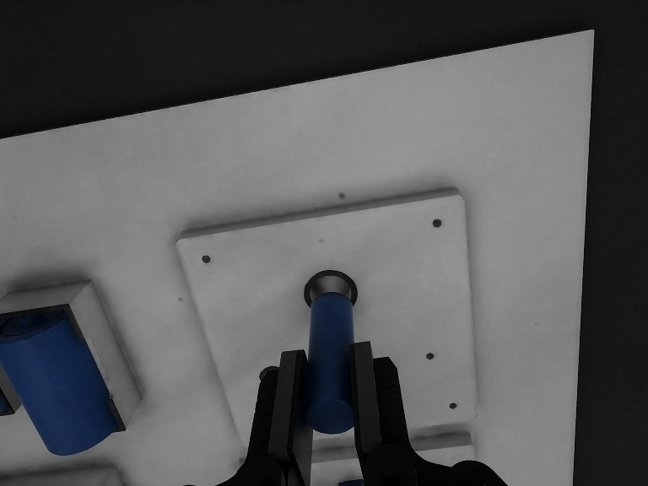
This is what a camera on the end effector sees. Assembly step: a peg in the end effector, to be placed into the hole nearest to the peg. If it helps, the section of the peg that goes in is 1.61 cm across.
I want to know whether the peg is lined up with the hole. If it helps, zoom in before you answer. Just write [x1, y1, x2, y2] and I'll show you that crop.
[180, 210, 420, 450]
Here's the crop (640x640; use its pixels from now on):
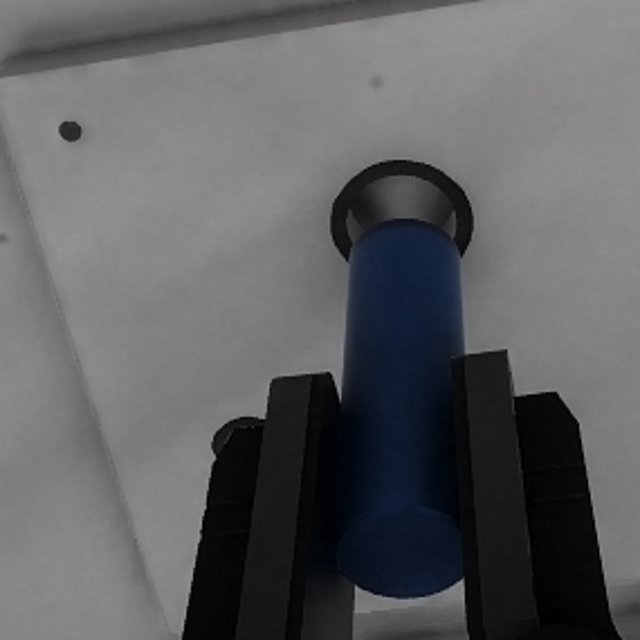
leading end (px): (404, 259)
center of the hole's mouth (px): (401, 224)
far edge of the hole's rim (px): (401, 271)
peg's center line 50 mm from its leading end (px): (401, 555)
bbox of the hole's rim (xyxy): [346, 175, 456, 271]
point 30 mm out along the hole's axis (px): (400, 340)
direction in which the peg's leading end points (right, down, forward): [0.02, -0.54, 0.84]
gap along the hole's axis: 10.9 mm
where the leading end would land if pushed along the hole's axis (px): (404, 221)

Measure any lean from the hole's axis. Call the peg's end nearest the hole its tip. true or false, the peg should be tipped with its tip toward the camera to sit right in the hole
false

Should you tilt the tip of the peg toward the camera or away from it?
away

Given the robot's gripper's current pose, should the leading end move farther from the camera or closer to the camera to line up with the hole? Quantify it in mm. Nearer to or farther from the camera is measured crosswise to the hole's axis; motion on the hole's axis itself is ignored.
farther, 0.5 mm

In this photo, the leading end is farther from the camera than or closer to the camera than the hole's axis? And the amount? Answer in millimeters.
closer, 0.5 mm
